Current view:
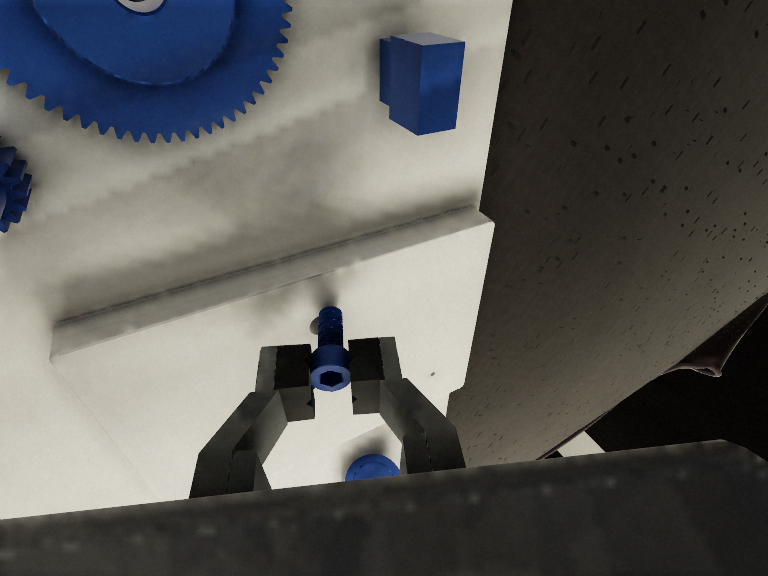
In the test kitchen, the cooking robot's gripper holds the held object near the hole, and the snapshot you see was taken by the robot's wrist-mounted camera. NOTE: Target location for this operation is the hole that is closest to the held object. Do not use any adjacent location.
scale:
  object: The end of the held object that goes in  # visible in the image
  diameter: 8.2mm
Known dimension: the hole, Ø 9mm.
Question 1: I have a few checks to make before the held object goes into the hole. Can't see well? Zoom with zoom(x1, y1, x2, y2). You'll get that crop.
zoom(260, 250, 380, 370)
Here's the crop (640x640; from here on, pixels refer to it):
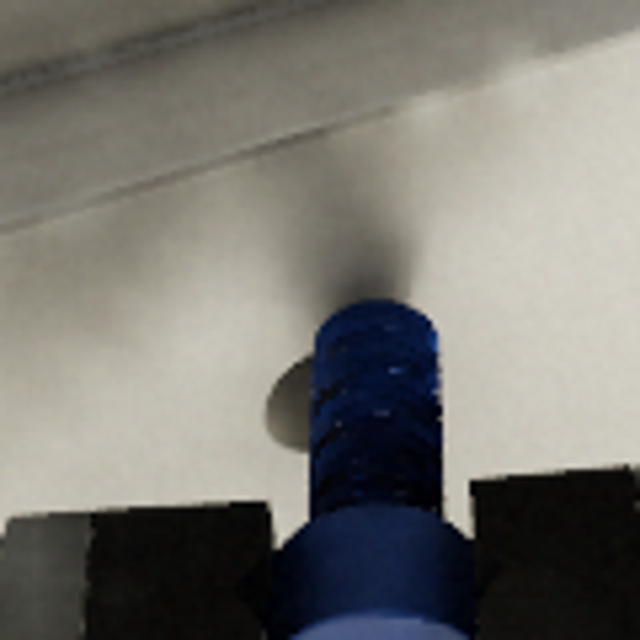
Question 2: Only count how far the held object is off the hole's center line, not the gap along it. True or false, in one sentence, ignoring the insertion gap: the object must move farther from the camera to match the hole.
True, it must move farther from the camera.
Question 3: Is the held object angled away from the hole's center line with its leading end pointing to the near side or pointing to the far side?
far side
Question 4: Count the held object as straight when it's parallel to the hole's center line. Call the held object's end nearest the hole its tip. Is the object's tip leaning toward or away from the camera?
It's leaning away from the camera.
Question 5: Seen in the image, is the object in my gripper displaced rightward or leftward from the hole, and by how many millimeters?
Rightward, 4.6 mm
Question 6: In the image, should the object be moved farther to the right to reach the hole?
No
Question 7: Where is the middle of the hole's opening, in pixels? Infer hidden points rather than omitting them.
(329, 399)
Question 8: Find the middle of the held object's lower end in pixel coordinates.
(376, 340)
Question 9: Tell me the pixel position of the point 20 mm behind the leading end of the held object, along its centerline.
(377, 572)
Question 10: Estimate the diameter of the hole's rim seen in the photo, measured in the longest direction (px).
134 px
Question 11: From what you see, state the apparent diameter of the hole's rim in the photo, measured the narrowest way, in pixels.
92 px
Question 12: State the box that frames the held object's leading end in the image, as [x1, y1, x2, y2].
[312, 293, 440, 386]
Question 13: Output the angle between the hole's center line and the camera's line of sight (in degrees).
46°
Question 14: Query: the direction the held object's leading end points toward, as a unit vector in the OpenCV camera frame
[-0.10, -0.63, 0.77]
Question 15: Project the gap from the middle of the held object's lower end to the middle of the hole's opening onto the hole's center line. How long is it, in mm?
2.6 mm
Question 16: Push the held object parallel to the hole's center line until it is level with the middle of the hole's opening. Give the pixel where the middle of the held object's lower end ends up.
(361, 316)
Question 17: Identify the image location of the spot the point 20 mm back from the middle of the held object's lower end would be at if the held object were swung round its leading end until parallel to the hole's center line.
(504, 545)
